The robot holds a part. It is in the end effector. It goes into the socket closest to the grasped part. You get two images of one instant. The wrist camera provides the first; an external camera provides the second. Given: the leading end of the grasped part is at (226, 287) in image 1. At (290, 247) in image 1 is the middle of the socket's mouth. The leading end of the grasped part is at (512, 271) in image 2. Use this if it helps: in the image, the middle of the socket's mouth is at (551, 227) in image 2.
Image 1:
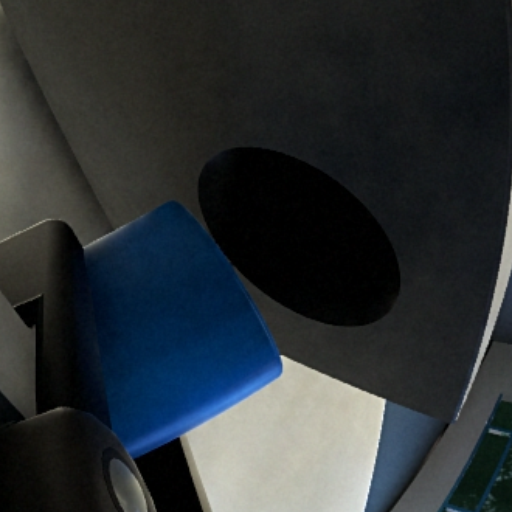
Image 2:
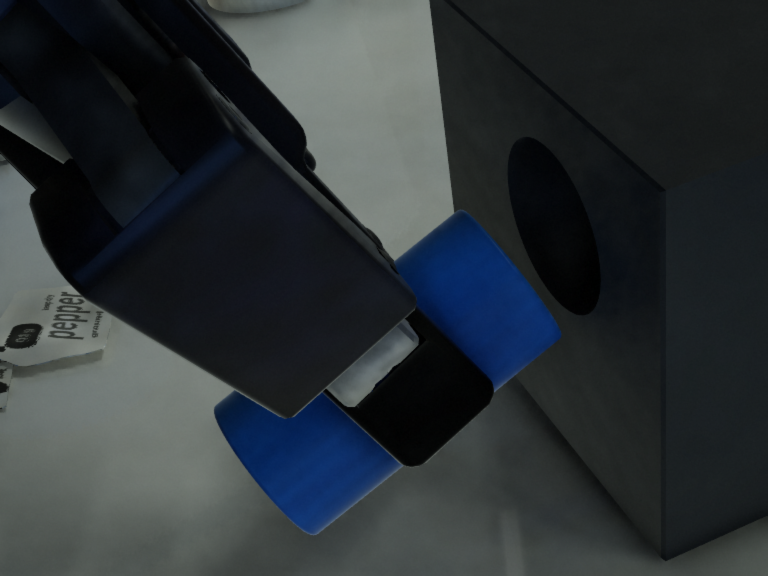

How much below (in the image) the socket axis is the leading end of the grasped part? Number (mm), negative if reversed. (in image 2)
+5.2
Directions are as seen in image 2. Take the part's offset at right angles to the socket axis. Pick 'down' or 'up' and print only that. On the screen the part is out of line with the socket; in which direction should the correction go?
up
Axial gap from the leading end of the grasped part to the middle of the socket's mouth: 9.7 mm
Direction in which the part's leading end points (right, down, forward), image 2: [0.78, -0.63, 0.00]
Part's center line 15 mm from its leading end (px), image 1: (139, 337)
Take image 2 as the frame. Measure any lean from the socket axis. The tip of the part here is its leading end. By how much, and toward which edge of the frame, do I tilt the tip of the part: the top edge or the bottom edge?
18° toward the bottom edge
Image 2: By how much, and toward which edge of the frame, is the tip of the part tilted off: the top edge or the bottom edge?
18° toward the top edge
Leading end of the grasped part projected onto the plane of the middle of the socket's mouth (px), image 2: (557, 254)
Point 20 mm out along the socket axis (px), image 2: (457, 262)
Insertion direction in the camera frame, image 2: [0.91, -0.34, 0.24]
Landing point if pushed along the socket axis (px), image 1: (263, 245)
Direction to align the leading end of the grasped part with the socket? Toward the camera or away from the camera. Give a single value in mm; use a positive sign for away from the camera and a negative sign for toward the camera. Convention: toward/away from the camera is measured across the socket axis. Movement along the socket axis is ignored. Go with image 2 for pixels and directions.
-2.4
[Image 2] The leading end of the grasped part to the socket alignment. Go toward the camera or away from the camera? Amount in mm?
2.4 mm toward
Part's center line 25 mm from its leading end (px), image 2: (409, 354)
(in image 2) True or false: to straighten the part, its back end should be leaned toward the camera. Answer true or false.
true
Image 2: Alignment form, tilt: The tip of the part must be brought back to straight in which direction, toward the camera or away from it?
The tip must be brought back 14° away from the camera.
